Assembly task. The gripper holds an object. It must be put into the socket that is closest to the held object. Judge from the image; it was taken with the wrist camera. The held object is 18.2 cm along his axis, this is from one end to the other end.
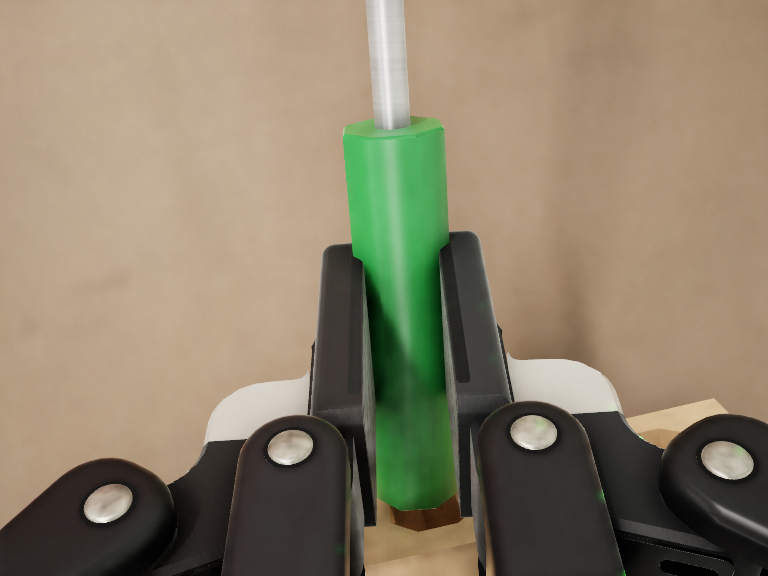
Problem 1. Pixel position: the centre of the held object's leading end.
[416, 485]
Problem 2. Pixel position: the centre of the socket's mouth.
[435, 502]
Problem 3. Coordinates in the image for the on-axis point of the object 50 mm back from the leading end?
[397, 195]
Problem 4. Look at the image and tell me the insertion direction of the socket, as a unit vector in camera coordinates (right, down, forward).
[0.24, 0.94, 0.25]
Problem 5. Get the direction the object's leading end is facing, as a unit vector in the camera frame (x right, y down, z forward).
[0.07, 0.92, 0.38]
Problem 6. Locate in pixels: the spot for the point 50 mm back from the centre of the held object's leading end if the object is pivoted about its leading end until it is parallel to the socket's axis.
[338, 195]
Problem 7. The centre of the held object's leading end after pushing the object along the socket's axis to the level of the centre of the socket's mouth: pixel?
[419, 496]
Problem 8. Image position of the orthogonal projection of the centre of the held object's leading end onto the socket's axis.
[432, 490]
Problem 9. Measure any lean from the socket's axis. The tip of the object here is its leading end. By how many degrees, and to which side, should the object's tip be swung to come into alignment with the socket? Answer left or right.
9.5 degrees, right
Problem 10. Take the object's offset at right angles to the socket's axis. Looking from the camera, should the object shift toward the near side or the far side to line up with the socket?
Near side
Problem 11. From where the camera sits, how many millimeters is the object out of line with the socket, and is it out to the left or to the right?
2.3 mm, to the left
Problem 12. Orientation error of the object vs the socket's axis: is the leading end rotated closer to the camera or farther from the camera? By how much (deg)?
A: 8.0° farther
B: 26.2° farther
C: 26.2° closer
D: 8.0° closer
A
